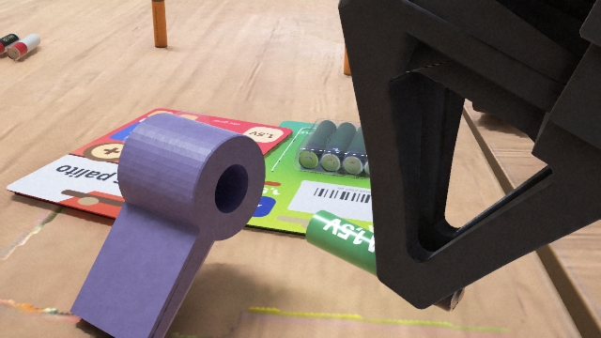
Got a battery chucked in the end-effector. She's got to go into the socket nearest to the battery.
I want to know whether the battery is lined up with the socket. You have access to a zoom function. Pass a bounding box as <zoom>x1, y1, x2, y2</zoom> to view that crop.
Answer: <zoom>90, 58, 370, 338</zoom>
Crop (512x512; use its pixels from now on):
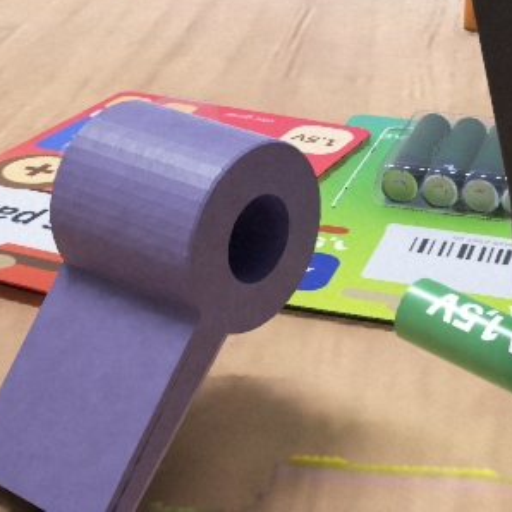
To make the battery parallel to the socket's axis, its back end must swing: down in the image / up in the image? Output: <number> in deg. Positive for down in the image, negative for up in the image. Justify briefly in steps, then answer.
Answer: Leading end at [411, 307]
10 mm back along its center line: [466, 333]
If it were straight, that would be at [467, 327]
The difference has a component of 6.2 px down in the image
At about 6.75 px/mm, that's 6.2 / 6.75 = 0.9 mm
Its back end leans asin(0.9 / 10) = 5° that way, so its leading end points up in the image
Answer: -5
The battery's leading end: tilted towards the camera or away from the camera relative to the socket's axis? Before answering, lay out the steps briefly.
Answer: If it were straight, the battery would be seen about 61° from end-on
It's seen about 65° from end-on
Its back end leans 65 - 61 = 4° away from the camera, so its leading end points towards the camera
Answer: Towards
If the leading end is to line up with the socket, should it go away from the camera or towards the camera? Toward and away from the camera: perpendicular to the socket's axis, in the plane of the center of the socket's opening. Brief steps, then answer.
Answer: Leading end at [411, 307], socket at [259, 239]
Gap along the axis ≈ 34.6 mm
Pushed straight in, it lands at [241, 246]
Its miss has a component of 14.7 px towards the camera
Scale that way ≈ 3.58 px/mm
Offset = 14.7 / 3.58 = 4.1 mm
Answer: Away
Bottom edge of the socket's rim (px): [243, 283]
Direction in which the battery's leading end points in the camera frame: [-0.81, -0.35, 0.47]
